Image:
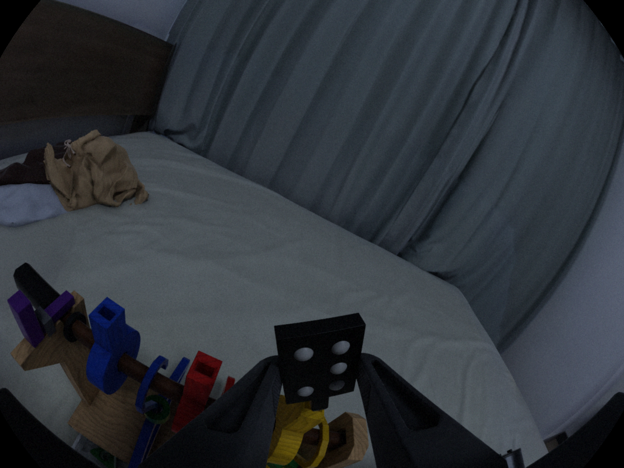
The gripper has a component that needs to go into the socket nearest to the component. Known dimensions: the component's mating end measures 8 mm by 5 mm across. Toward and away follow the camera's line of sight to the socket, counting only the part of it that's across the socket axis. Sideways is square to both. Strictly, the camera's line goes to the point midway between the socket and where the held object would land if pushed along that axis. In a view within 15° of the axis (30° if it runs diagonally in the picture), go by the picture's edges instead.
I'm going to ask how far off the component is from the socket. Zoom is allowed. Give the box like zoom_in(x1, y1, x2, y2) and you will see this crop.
zoom_in(250, 330, 380, 460)
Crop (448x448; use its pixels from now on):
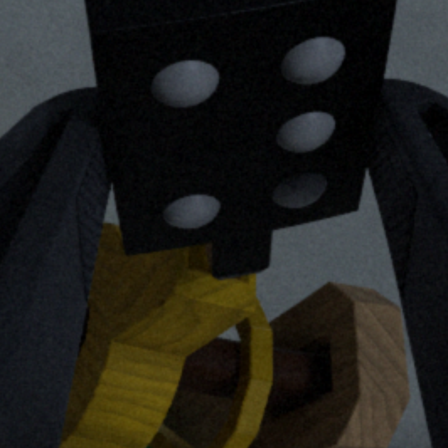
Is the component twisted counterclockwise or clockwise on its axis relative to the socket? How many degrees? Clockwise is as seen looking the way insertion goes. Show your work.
Across its leading end, its midline runs from x=212, y=273 to x=261, y=263
Matched to the socket, that would run from x=212, y=268 to x=262, y=268
So it's rolled about 14° counterclockwise
Answer: Counterclockwise, 14°
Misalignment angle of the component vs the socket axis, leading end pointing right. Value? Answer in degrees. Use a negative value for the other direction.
21
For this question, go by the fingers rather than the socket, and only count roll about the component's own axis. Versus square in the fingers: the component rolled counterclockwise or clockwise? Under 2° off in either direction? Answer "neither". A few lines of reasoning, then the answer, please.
Across its leading end, its midline runs from x=212, y=273 to x=261, y=263
Square in the fingers, that would run from x=212, y=268 to x=262, y=268
So it's rolled about 13° counterclockwise
Answer: Counterclockwise
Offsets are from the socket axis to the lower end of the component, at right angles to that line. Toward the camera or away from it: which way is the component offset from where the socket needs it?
Toward
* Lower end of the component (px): x=237, y=268
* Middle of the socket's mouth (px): x=217, y=255
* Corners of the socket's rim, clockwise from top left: x=190, y=230, x=246, y=244, x=245, y=280, x=187, y=267
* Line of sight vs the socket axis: 37°
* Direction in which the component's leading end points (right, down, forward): [0.01, 0.93, 0.36]
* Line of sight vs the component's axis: 28°
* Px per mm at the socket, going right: 6.1
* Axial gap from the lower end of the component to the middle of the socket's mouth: 14.0 mm
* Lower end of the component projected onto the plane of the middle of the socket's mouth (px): x=193, y=301
